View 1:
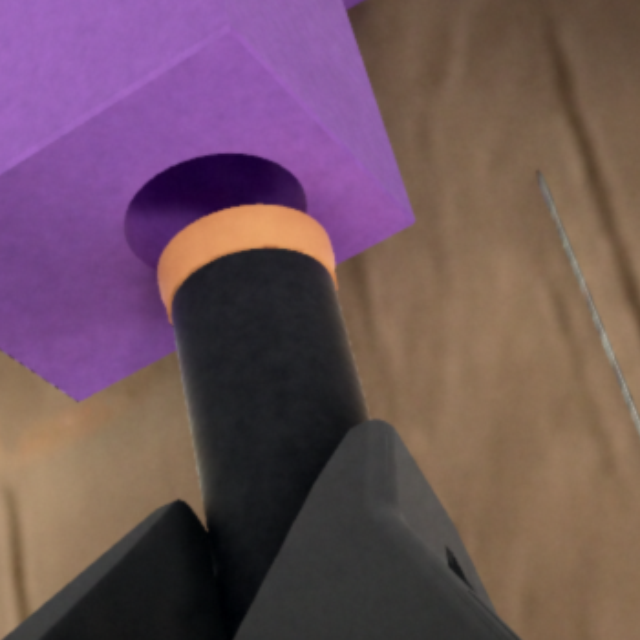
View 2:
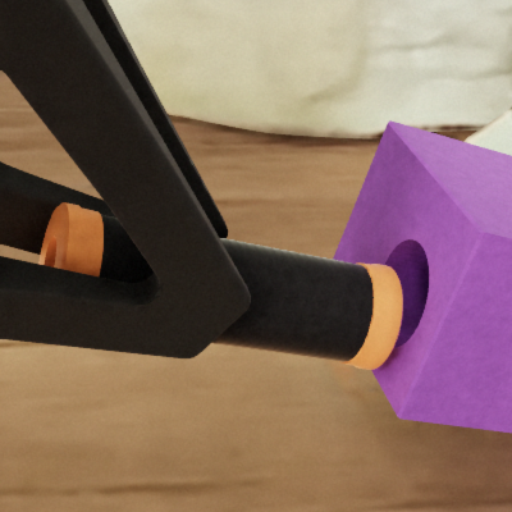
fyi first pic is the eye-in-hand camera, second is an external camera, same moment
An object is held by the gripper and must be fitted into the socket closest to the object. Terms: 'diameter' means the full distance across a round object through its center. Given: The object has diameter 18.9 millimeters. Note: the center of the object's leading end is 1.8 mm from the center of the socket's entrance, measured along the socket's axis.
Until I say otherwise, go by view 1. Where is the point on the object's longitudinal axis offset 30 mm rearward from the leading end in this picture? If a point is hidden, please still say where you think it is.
(296, 502)
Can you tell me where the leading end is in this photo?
(243, 260)
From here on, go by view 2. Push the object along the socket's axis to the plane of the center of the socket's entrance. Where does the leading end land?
(387, 319)
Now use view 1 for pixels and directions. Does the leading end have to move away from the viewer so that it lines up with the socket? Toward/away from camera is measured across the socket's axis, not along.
No
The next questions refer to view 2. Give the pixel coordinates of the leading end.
(379, 317)
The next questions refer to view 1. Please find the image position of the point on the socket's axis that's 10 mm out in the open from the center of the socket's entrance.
(230, 291)
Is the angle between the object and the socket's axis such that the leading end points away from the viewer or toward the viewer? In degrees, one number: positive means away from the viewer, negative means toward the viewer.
-1
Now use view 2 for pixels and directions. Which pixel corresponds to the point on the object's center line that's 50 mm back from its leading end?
(96, 270)
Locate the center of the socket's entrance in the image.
(401, 293)
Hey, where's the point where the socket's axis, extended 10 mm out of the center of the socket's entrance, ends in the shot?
(350, 283)
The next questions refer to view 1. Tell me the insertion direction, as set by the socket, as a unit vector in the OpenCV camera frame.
[-0.11, -0.73, 0.68]
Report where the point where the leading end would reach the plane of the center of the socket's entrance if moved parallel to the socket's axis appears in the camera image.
(241, 248)
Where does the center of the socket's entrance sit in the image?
(215, 219)
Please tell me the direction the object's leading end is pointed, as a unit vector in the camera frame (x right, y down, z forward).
[-0.12, -0.73, 0.67]
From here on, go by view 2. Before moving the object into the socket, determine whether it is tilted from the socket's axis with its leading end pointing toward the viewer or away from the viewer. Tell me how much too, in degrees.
Toward, 1°
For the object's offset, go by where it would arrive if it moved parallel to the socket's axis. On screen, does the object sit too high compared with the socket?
No
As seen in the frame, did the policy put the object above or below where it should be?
Below
